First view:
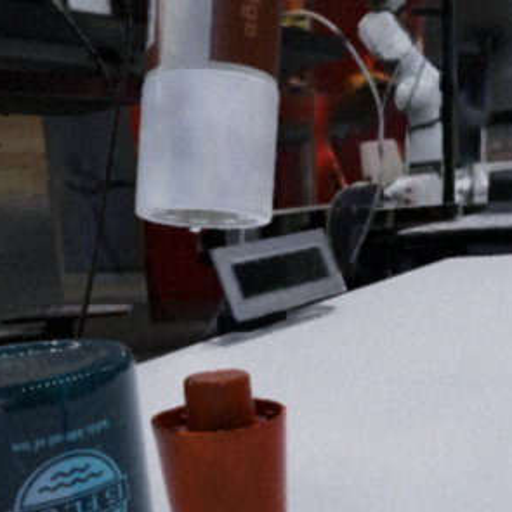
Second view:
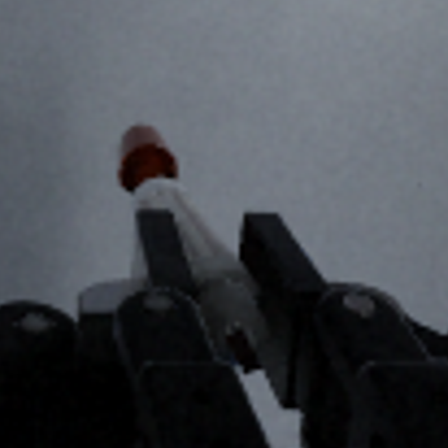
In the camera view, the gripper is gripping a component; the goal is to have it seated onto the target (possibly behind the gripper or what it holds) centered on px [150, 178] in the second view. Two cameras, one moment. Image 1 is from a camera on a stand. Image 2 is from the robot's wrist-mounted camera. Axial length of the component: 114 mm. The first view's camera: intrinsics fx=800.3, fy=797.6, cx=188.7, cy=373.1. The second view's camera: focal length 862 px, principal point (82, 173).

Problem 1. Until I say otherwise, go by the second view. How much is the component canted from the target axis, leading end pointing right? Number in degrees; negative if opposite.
-3
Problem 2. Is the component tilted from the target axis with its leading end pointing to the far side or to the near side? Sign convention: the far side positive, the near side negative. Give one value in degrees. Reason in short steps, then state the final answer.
If it were straight, the component would be seen about 27° from end-on
It's seen about 14° from end-on
Its rear end leans 27 - 14 = 13° to the near side, so its leading end points to the far side
Final answer: 13
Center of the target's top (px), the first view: (216, 375)
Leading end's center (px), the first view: (203, 218)
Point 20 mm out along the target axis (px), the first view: (200, 227)
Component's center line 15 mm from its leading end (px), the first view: (209, 103)
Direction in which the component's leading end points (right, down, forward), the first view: [-0.06, 1.00, 0.04]
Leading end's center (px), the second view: (159, 207)
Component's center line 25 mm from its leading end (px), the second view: (172, 228)
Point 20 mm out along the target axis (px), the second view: (158, 206)
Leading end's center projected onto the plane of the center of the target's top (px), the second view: (151, 177)
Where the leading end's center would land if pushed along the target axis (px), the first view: (219, 375)
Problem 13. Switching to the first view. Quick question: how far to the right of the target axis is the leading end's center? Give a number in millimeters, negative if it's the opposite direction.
0.4
